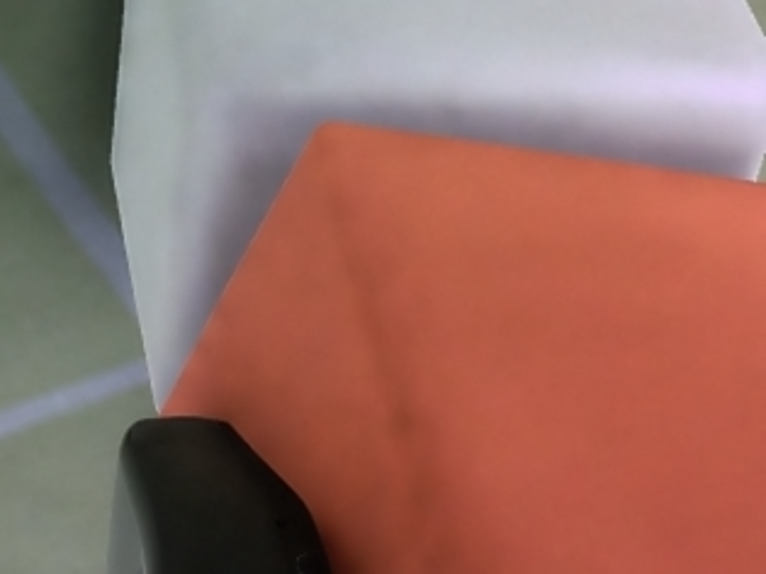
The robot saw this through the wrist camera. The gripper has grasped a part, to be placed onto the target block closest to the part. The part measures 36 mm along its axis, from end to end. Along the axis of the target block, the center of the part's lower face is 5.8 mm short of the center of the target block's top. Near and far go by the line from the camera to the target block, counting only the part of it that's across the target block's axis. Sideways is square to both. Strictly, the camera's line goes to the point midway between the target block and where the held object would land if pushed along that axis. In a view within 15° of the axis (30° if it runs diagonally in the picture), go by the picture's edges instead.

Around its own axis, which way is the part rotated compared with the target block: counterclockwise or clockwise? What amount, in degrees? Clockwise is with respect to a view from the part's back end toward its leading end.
clockwise, 14°
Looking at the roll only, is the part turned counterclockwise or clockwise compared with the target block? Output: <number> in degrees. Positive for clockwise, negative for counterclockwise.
+14
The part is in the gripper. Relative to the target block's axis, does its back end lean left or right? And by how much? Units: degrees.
left, 1°
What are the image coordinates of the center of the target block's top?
(459,286)
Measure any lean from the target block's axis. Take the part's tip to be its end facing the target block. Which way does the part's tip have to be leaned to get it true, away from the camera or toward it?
Away
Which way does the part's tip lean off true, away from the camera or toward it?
Toward
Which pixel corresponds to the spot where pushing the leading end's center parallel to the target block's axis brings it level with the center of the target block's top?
(465,280)
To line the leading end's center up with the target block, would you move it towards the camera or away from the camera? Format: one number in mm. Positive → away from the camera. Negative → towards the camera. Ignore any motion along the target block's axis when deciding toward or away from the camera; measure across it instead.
+0.4
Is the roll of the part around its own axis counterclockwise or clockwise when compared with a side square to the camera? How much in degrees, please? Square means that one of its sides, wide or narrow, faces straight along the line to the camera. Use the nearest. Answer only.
clockwise, 34°
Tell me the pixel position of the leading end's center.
(490,355)
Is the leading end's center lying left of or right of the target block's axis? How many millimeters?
right, 0.4 mm
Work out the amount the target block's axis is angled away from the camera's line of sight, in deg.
50°
